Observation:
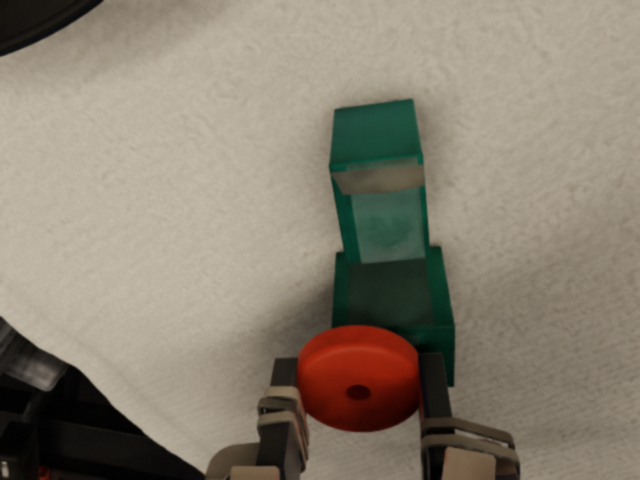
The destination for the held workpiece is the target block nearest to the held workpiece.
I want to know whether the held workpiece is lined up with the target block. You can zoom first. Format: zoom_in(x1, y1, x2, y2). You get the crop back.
zoom_in(190, 150, 520, 480)
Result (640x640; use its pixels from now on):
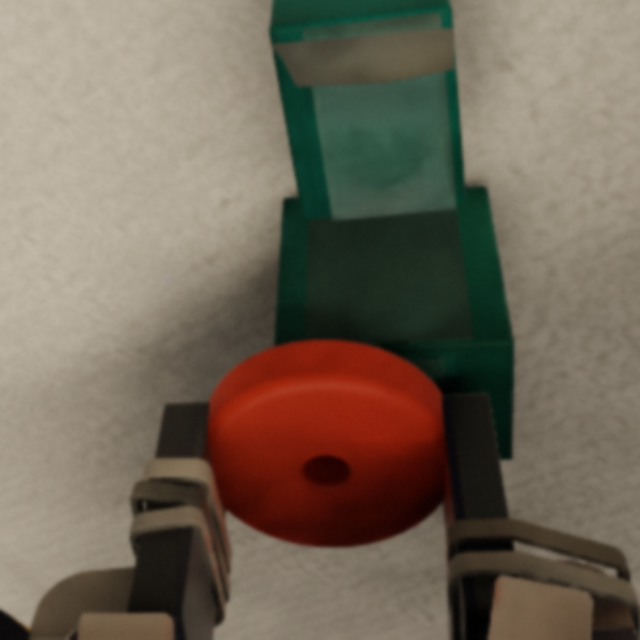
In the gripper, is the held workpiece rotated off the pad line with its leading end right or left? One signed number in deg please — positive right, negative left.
1
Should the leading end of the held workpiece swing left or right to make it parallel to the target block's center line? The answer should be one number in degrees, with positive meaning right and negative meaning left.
-1
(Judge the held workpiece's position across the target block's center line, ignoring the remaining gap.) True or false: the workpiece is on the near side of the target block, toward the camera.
True
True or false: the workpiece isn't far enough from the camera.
True
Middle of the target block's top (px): [396, 414]
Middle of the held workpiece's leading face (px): [327, 423]
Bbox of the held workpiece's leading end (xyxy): [206, 333, 451, 502]
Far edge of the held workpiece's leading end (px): [331, 502]
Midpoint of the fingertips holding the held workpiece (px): [328, 445]
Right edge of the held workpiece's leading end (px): [451, 423]
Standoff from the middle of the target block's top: 4.5 mm
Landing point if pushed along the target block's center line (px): [328, 400]
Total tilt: 1°
